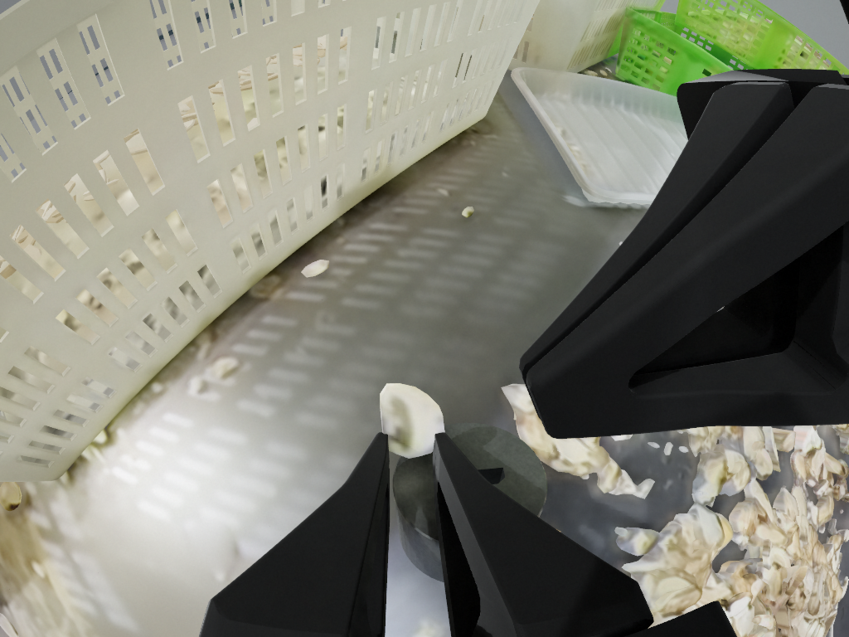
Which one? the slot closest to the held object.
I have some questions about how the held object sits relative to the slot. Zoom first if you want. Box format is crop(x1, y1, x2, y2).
crop(310, 280, 610, 580)
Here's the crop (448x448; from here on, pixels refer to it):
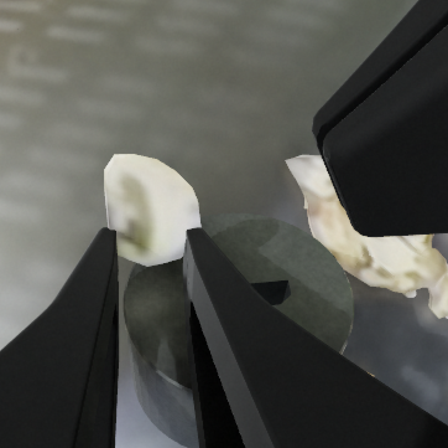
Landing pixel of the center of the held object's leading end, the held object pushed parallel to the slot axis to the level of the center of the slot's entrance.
x=162, y=283
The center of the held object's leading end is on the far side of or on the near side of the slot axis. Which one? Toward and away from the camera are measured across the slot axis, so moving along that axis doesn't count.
far side
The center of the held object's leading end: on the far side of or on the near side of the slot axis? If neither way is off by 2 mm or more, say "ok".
far side
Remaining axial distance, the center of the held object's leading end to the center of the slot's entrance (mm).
7.9 mm
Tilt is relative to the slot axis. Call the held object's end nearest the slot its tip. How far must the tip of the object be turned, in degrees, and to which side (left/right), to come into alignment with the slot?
7 degrees, left
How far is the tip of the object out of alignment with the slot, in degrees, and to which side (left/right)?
7 degrees, right
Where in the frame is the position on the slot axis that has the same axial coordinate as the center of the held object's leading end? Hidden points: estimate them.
x=243, y=275
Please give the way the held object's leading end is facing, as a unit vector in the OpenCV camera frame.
[0.12, 0.82, 0.57]
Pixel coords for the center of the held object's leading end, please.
x=161, y=262
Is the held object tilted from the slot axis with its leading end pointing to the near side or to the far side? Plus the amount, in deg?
2° to the far side
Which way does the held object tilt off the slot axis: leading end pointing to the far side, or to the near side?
far side
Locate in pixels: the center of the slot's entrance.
x=240, y=296
